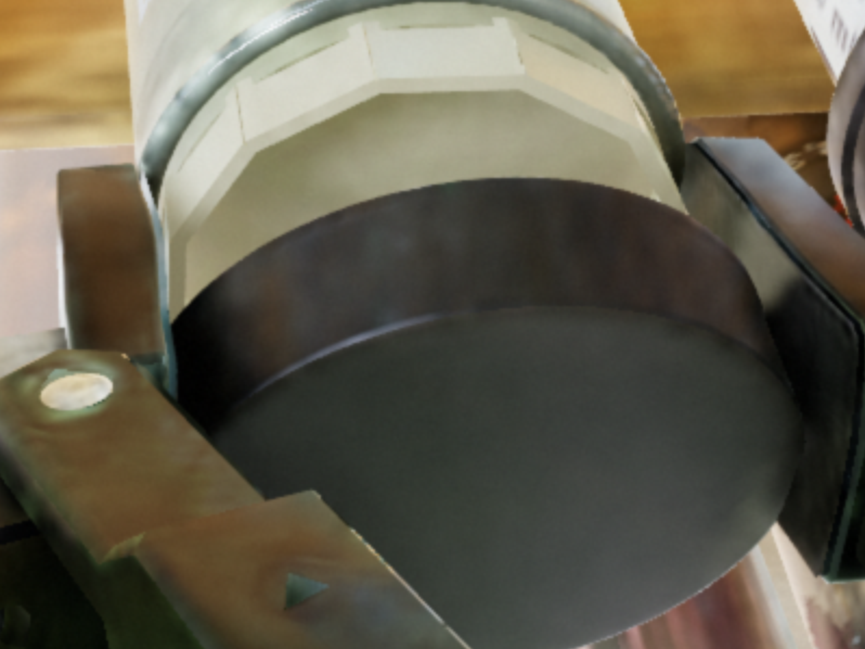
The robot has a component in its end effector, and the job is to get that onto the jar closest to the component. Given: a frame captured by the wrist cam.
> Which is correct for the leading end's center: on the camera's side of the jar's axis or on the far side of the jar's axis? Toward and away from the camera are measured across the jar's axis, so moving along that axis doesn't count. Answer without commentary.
far side
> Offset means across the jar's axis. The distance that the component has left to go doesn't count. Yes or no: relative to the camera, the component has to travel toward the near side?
Yes
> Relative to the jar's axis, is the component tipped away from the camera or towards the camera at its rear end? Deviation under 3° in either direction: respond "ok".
away
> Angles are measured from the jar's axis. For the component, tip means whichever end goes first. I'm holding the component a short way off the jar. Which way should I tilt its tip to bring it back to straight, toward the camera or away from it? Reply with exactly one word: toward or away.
away
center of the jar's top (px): [424, 286]
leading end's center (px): [445, 391]
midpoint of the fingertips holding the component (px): [398, 241]
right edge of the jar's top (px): [691, 226]
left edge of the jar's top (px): [169, 344]
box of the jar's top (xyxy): [166, 75, 687, 465]
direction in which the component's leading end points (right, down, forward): [-0.06, -0.74, 0.67]
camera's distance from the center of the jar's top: 16.3 cm
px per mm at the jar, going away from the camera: 8.8
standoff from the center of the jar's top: 10 mm
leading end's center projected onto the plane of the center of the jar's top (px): [426, 309]
